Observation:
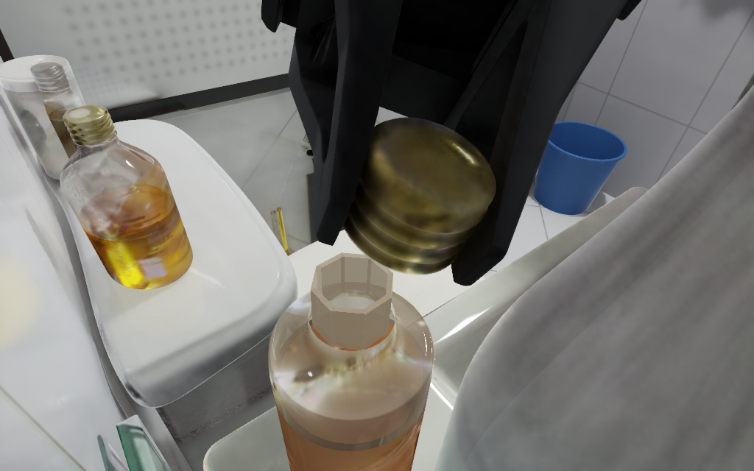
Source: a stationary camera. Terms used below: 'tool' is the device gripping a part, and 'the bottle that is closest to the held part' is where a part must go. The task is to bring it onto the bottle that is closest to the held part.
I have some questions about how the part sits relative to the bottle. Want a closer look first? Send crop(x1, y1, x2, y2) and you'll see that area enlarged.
crop(250, 110, 550, 410)
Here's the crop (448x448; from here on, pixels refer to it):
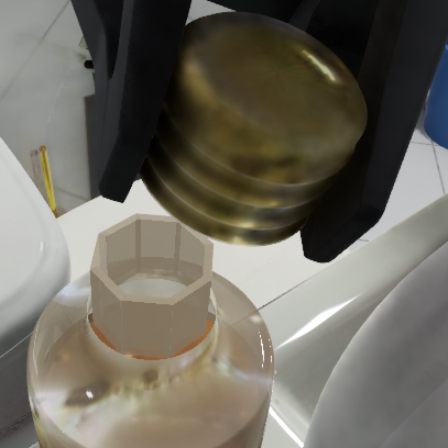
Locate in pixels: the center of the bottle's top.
[153, 256]
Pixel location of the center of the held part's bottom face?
[226, 169]
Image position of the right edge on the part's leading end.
[312, 192]
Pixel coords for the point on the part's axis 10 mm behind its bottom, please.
[253, 118]
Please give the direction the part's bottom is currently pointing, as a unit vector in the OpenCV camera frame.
[-0.31, 0.64, 0.71]
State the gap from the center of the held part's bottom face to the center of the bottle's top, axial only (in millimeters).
21.8
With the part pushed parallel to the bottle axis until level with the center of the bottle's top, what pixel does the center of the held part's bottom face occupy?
[214, 273]
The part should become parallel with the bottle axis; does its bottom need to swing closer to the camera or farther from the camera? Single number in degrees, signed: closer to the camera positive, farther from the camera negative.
+6
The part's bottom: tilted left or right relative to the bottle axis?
left
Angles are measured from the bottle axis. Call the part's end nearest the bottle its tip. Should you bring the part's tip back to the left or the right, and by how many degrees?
The right, 15°
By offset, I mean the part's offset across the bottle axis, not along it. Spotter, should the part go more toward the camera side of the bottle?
No
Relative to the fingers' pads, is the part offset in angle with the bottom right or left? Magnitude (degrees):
1° right
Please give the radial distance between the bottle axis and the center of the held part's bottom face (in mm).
10.4
